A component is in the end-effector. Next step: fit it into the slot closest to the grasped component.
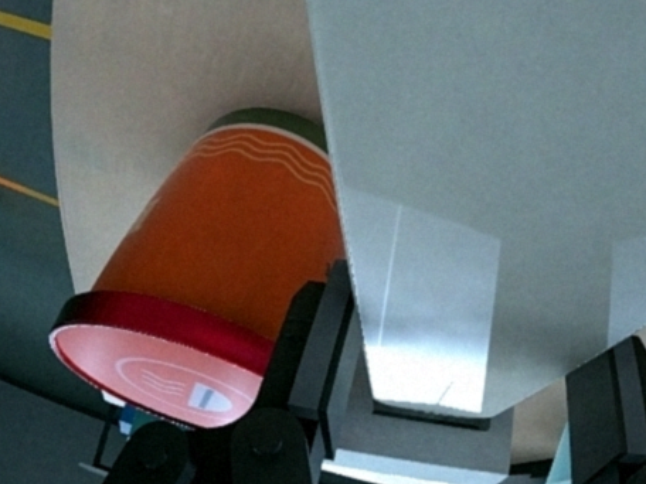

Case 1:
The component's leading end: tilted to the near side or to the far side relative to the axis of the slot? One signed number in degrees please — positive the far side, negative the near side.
10
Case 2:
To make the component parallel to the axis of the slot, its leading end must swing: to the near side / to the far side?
Near side
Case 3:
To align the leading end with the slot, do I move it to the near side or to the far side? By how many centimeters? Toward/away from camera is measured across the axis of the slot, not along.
Near side, 0.17 cm
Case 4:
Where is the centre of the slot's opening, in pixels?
x=430, y=411
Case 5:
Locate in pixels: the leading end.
x=432, y=404
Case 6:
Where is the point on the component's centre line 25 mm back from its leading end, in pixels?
x=438, y=394
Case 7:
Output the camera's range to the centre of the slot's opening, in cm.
20.0 cm
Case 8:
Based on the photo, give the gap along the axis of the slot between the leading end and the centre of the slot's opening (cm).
0.42 cm
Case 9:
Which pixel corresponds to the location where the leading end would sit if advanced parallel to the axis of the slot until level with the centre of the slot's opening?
x=431, y=407
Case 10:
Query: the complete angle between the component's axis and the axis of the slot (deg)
11°
